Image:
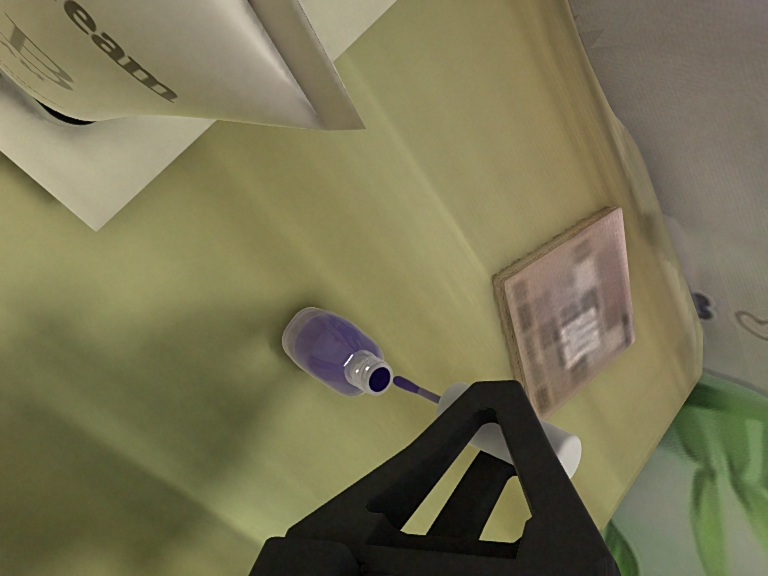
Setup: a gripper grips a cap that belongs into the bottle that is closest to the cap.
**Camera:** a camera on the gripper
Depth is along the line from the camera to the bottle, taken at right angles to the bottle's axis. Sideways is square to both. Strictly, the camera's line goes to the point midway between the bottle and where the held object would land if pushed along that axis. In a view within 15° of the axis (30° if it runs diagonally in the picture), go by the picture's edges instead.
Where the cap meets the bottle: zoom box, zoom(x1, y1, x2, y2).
zoom(320, 330, 450, 460)
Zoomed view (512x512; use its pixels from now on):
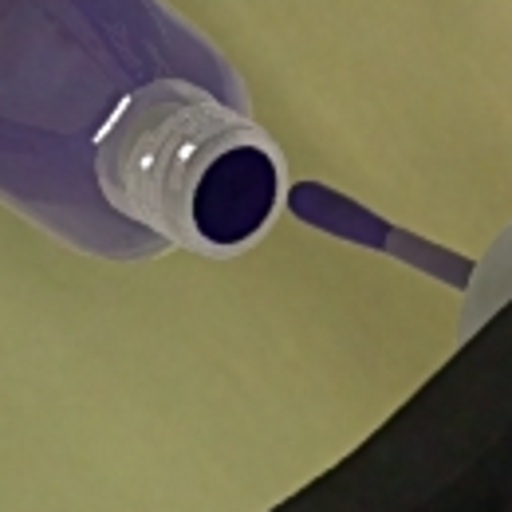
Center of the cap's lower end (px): [297, 195]
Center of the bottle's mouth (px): [236, 195]
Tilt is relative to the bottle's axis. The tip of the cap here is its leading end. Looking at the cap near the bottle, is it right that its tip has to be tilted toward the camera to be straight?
No
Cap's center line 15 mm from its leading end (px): [416, 251]
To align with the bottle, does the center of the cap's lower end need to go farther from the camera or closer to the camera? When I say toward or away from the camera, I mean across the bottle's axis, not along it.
Closer
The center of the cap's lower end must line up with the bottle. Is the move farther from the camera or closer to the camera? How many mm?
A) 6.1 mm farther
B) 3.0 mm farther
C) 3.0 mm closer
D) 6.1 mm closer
D
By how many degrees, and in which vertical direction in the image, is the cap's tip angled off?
4° down
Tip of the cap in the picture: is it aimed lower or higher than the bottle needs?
lower
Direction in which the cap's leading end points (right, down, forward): [-0.66, -0.20, 0.72]
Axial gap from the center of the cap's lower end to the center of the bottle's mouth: 0.3 mm
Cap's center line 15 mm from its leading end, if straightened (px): [400, 256]
